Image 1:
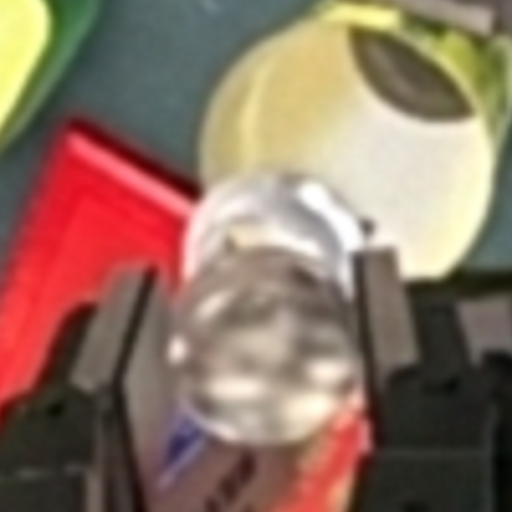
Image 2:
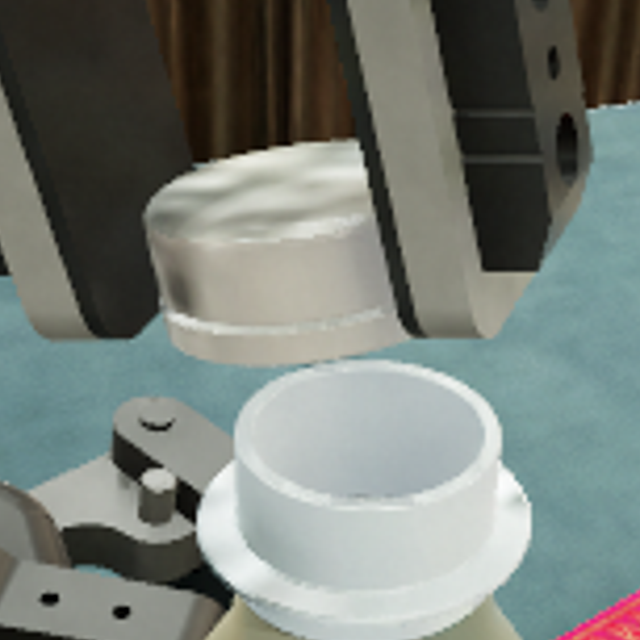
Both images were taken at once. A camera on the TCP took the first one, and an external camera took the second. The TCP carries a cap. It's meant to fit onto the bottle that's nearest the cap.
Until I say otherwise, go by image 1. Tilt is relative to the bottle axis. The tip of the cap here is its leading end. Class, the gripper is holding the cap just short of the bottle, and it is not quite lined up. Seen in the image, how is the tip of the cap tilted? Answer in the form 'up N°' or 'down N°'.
up 6°
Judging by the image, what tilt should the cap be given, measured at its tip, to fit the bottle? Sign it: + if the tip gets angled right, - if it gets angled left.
16°
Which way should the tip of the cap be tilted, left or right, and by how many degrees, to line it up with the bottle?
Right, 16 degrees
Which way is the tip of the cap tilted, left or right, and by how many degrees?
Left, 16 degrees
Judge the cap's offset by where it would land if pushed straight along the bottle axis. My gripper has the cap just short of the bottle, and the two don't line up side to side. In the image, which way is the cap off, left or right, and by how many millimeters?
Right, 4.9 mm
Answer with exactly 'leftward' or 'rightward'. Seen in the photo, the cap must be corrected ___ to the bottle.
leftward
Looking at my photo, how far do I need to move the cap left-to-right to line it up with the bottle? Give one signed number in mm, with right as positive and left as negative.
-4.9 mm
